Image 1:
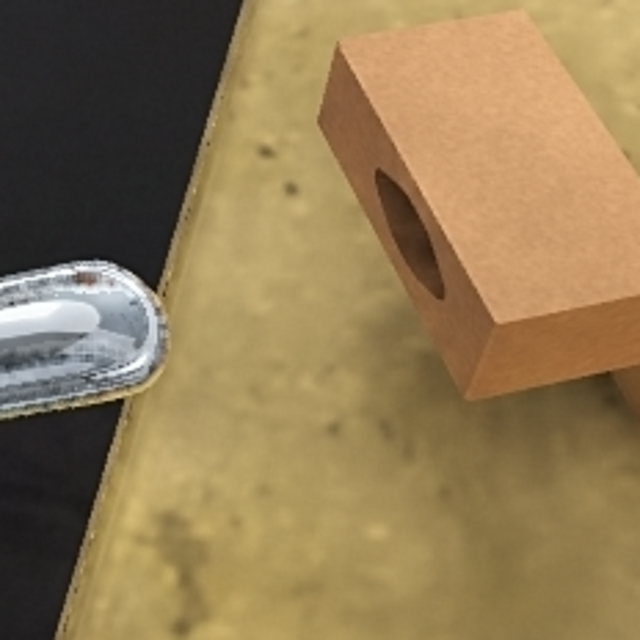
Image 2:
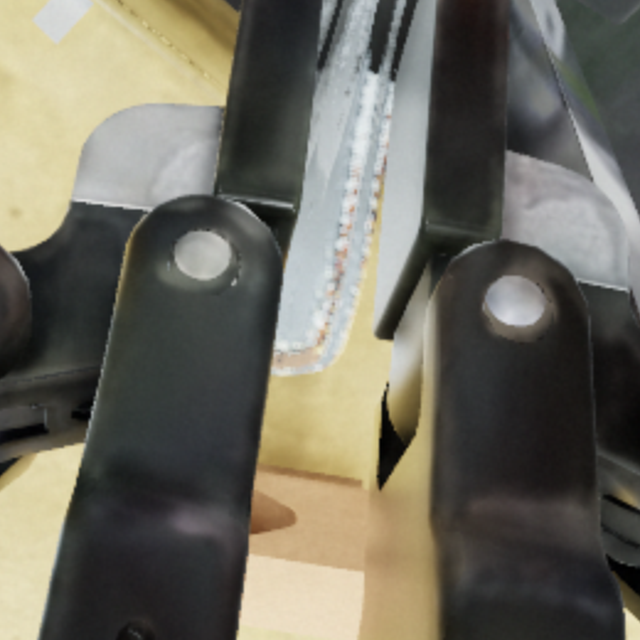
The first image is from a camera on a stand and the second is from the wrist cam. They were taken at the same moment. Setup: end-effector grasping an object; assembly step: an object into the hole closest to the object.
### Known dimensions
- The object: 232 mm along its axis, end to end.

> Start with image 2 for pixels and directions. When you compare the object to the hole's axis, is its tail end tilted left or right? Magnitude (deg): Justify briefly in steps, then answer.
Leading end at (264, 369)
50 mm back along its center line: (328, 136)
If it were straight, that would be at (329, 134)
The difference has a component of 0.2 px left
At about 8.45 px/mm, that's 0.2 / 8.45 = 0.0 mm
Its tail end leans asin(0.0 / 50) = 0° that way
So: 0 deg
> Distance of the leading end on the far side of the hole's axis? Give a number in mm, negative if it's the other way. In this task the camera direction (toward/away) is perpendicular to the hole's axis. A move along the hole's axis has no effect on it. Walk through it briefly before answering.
Image 2: leading end at (264, 369), hole at (233, 508)
Image 1: leading end at (166, 314), hole at (408, 232)
Let g be the gap along the axis, d the offset away from image 2's camera, and s the offset to the right in image 2
s ≈ -1.2 mm
In image 2 it looks 21.0 mm out along the axis: 0.47 g + 0.88 d + 0.01 s = 21.0
In image 1 it looks 31.2 mm out along the axis: 0.91 g + 0.36 d + 0.2 s = 31.2
Solving: g = 31.8 mm, d = 6.9 mm
So: +6.9
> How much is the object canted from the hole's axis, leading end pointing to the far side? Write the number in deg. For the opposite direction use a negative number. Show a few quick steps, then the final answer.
If it were straight, the object would be seen about 35° from end-on
It's seen about 35° from end-on
Its tail end leans 35 - 35 = 0°
So: 0
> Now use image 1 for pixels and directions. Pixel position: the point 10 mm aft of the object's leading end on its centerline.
(89, 329)
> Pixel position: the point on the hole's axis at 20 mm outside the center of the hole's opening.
(261, 260)
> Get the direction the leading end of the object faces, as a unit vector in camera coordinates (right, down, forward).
[0.95, -0.17, 0.25]
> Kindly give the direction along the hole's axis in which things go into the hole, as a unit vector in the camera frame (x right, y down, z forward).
[0.95, -0.17, 0.24]
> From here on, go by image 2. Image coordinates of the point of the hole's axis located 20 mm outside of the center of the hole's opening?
(250, 448)
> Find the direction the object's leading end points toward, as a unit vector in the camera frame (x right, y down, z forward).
[-0.15, 0.63, 0.76]
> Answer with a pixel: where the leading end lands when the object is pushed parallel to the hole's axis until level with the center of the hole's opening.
(236, 472)
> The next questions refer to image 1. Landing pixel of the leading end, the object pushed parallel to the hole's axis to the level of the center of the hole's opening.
(398, 269)
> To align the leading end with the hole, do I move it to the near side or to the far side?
Near side
